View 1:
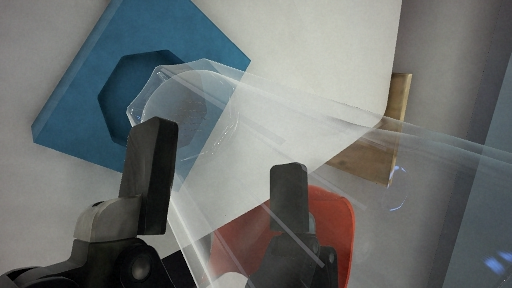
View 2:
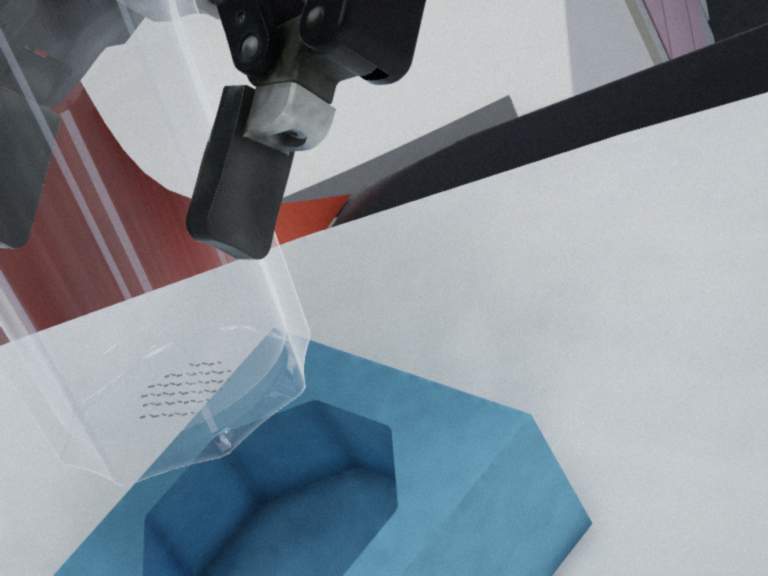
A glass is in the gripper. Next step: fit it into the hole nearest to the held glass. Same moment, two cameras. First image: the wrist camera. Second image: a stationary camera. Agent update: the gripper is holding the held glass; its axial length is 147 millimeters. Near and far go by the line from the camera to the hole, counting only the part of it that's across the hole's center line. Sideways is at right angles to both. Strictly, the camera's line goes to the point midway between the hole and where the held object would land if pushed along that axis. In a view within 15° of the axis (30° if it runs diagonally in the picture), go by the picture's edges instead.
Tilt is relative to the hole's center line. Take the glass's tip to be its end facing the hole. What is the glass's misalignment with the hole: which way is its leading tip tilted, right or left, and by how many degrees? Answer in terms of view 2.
Left, 8 degrees

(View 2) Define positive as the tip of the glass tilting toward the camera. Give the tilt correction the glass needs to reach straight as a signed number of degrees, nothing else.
-8
